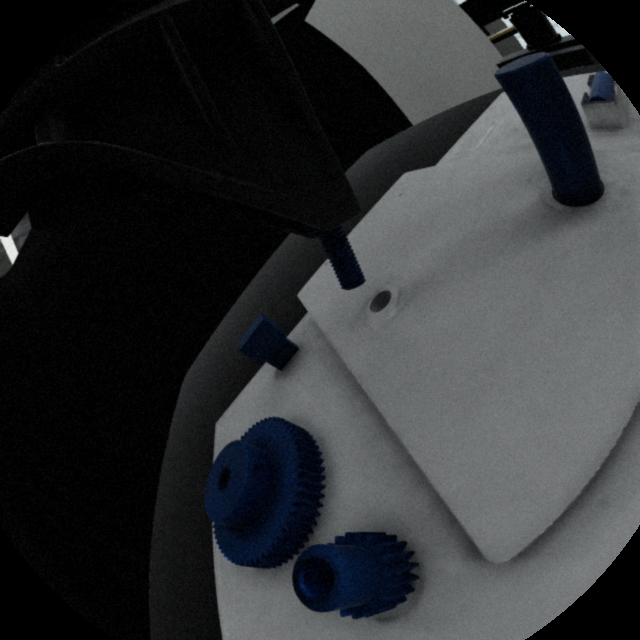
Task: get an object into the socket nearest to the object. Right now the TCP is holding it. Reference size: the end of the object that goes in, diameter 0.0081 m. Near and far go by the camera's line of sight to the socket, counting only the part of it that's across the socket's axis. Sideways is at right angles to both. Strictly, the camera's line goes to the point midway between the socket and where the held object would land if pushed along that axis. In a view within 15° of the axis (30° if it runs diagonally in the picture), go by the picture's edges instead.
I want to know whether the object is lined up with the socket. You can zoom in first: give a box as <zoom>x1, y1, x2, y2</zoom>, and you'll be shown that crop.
<zoom>250, 180, 410, 340</zoom>
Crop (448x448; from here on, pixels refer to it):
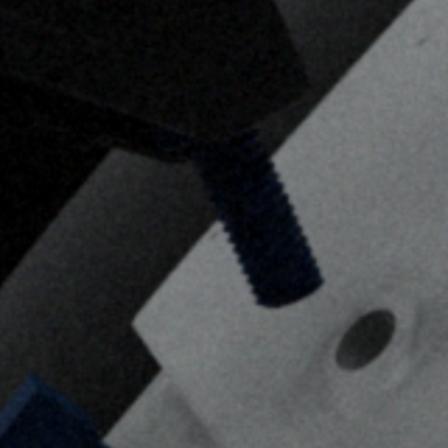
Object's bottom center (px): (290, 292)
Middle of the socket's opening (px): (364, 339)
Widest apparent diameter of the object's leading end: 72 px
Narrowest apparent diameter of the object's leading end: 22 px
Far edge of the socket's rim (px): (350, 326)
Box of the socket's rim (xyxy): [335, 309, 394, 369]
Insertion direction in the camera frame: [0.72, 0.56, 0.42]
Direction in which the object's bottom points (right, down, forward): [0.42, 0.83, 0.37]
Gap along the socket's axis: 11.1 mm
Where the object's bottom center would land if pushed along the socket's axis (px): (351, 350)

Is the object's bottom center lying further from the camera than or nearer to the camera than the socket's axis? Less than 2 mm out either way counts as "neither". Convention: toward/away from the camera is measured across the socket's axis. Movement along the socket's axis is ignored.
neither

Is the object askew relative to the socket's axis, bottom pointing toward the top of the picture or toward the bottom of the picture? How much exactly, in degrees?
Down, 22°
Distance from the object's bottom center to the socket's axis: 2.0 mm
